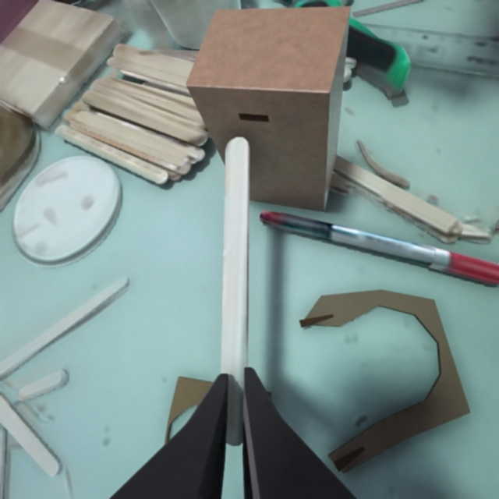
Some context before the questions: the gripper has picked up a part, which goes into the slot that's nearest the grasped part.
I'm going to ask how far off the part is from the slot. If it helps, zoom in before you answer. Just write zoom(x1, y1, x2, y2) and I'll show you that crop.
zoom(160, 100, 320, 260)
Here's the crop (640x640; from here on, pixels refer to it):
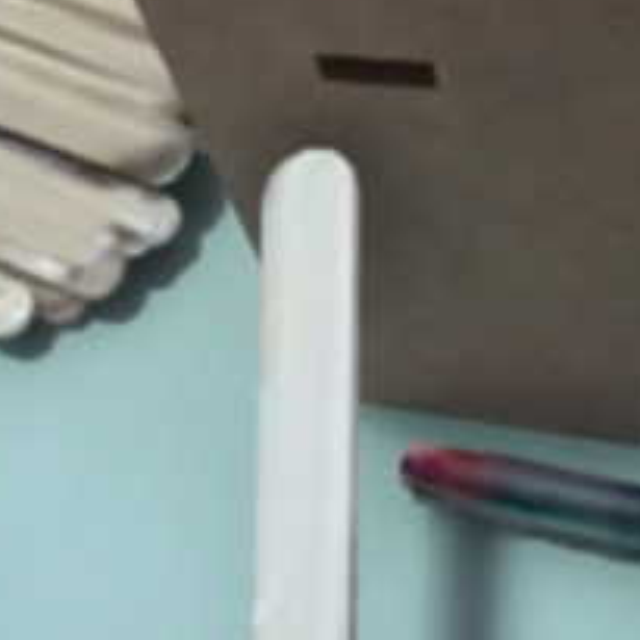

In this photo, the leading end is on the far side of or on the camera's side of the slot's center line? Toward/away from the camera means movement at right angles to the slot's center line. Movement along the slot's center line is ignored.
far side

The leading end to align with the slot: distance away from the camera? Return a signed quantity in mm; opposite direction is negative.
-8.4

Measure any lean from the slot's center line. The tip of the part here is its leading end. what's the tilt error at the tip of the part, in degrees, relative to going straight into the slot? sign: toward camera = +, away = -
+3°

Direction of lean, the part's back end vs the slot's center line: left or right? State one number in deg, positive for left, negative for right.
-16

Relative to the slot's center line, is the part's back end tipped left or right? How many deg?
right, 16°

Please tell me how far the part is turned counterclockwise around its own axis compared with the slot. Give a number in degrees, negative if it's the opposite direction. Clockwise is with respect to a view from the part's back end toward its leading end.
11
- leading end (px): (310, 154)
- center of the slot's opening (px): (376, 71)
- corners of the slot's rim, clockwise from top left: (313, 53), (433, 62), (438, 89), (322, 80)
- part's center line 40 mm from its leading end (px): (304, 541)
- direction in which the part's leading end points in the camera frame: [0.01, -0.98, 0.18]
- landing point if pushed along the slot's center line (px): (324, 110)
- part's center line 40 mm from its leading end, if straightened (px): (192, 515)
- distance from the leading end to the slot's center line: 9.2 mm
